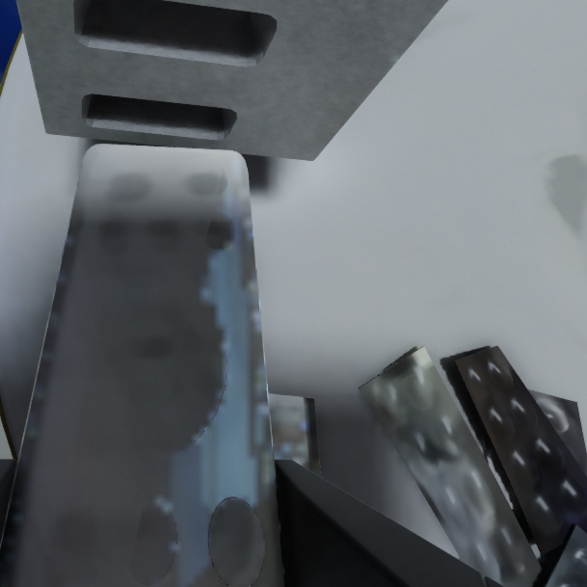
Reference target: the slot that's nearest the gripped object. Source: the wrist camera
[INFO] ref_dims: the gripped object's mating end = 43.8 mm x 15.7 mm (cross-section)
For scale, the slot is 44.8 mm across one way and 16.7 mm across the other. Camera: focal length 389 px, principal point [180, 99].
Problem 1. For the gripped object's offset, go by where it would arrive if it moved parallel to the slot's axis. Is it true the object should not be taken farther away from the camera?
Yes
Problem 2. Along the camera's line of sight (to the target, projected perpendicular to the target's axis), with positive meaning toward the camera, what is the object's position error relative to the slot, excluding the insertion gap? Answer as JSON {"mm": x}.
{"mm": -1.5}
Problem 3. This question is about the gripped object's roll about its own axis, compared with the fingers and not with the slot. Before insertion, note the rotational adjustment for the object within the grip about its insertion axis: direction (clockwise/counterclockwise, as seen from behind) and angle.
Clockwise, 5°
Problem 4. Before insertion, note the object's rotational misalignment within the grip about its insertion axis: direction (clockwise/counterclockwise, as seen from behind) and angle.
Counterclockwise, 5°
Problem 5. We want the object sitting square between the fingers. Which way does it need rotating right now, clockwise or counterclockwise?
It needs rotating clockwise, by 5°.
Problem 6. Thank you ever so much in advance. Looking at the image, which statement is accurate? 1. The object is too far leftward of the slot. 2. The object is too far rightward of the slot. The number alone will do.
2
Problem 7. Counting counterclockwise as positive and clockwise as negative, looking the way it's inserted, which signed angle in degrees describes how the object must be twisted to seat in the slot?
-6°
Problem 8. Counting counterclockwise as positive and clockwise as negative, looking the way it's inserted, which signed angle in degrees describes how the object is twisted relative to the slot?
6°
